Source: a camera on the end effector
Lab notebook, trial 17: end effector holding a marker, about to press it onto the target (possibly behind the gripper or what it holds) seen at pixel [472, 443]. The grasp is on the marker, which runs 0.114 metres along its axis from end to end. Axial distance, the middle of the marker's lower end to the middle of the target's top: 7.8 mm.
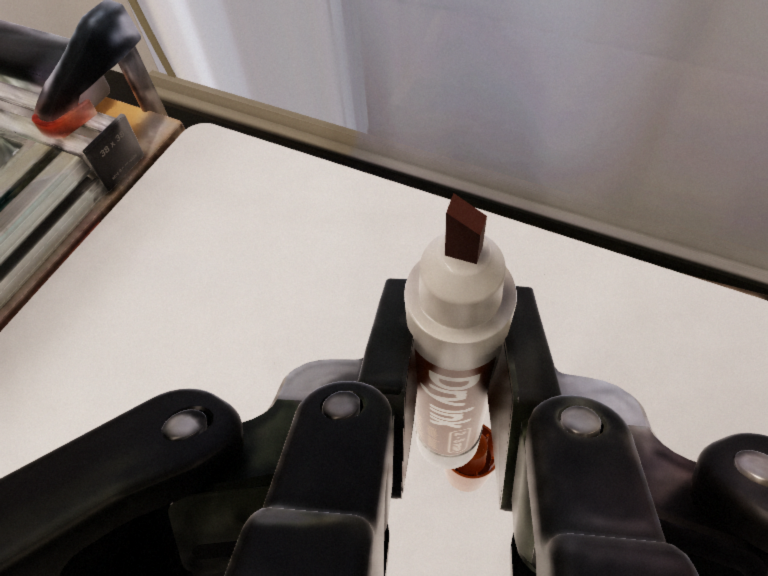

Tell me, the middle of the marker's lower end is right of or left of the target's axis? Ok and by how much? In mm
left, 7.5 mm

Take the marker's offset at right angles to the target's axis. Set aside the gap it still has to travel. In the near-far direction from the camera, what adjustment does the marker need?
Move it farther from the camera.

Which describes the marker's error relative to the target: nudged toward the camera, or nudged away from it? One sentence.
It's nudged toward the camera.

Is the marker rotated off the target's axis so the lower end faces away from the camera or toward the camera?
away

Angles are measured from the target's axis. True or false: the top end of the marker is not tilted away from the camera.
True
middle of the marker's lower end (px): (447, 437)
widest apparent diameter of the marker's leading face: 63 px
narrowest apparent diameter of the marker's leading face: 61 px
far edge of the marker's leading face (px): (452, 407)
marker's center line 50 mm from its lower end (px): (452, 381)
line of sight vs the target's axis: 19°
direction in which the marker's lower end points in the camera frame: [0.07, 0.46, 0.88]
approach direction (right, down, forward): [0.05, 0.54, 0.84]
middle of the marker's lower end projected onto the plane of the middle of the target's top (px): (446, 446)
